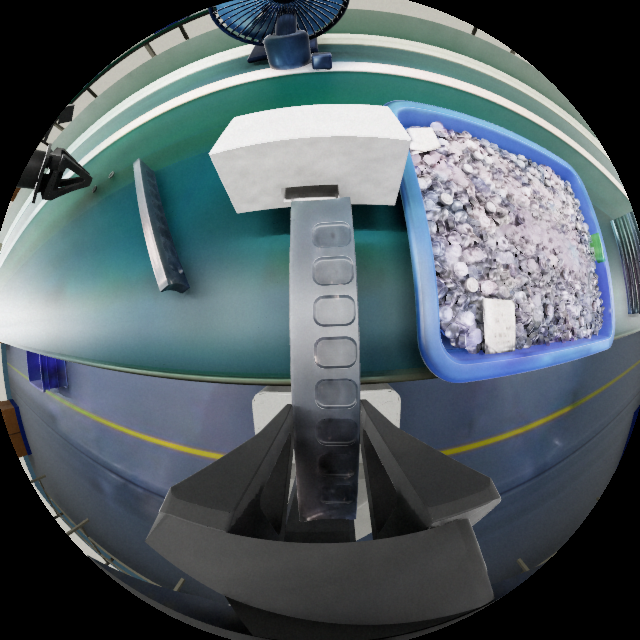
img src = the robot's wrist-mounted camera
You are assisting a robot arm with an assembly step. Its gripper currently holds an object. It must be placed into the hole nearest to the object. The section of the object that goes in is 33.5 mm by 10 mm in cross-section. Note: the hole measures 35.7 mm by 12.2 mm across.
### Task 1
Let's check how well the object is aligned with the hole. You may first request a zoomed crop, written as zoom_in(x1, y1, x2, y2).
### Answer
zoom_in(210, 140, 500, 430)
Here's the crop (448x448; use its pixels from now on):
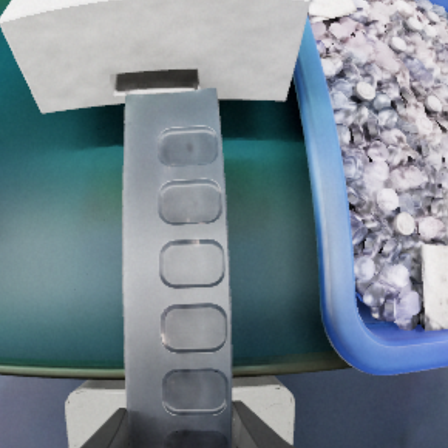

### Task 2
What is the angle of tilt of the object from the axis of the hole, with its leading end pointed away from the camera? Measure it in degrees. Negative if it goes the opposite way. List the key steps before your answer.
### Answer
If it were straight, the object would be seen about 42° from end-on
It's seen about 55° from end-on
Its back end leans 55 - 42 = 13° farther from the camera, so its leading end points closer to the camera
=> -13

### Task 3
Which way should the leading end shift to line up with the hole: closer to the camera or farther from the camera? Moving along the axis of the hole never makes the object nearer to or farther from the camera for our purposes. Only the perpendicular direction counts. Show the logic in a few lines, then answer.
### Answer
Leading end at (171, 96), hole at (155, 81)
Gap along the axis ≈ 11.9 mm
Pushed straight in, it lands at (171, 77)
Its miss has a component of 4.4 px closer to the camera
Scale that way ≈ 1.85 px/mm
Offset = 4.4 / 1.85 = 2.4 mm
=> farther

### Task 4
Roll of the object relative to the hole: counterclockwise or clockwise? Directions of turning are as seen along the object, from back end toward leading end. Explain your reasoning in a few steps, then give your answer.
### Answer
Across its leading end, its midline runs from (128, 101) to (216, 94)
Matched to the hole, that would run from (127, 99) to (216, 95)
So it's rolled about 4° counterclockwise
=> counterclockwise

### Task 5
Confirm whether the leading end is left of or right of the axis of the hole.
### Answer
right

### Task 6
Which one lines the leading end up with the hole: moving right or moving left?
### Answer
left

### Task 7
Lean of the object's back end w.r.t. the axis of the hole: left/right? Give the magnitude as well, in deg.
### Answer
right, 1 degree

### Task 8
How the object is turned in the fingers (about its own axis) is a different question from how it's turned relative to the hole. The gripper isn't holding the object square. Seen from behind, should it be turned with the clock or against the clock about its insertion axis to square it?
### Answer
It should be turned with the clock.
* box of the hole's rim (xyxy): [108, 68, 200, 96]
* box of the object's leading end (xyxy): [125, 86, 216, 107]
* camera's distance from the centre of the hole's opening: 14.8 cm
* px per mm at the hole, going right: 2.5
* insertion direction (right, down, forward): [-0.01, -0.95, 0.32]
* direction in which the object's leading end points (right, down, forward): [-0.02, -0.99, 0.10]
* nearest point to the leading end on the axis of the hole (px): (154, 101)
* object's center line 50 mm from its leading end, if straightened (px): (173, 210)
